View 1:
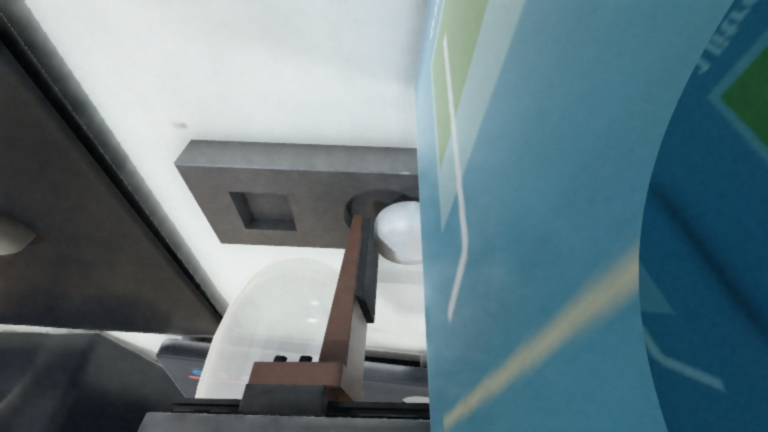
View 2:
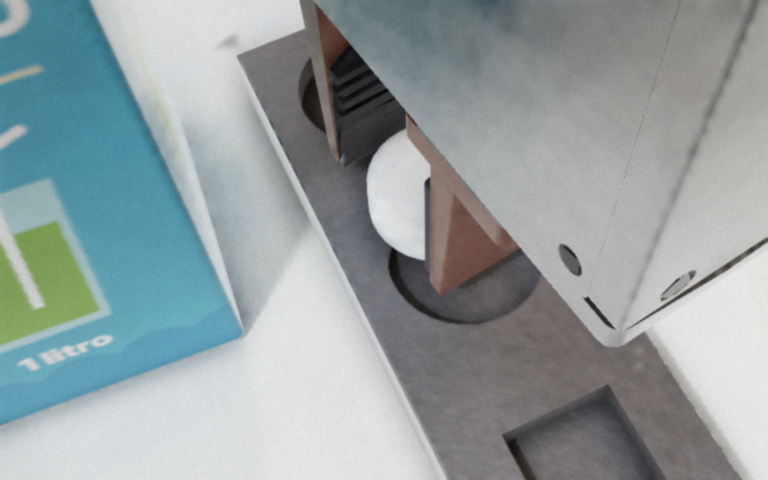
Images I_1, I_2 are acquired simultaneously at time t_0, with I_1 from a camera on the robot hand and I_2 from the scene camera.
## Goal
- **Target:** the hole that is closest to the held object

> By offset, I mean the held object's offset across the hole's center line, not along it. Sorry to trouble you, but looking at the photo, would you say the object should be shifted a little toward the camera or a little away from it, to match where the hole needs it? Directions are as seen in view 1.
away
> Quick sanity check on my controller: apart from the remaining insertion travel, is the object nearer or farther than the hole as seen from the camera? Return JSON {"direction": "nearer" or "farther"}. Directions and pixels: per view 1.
{"direction": "nearer"}
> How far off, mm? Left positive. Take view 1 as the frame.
-12 mm
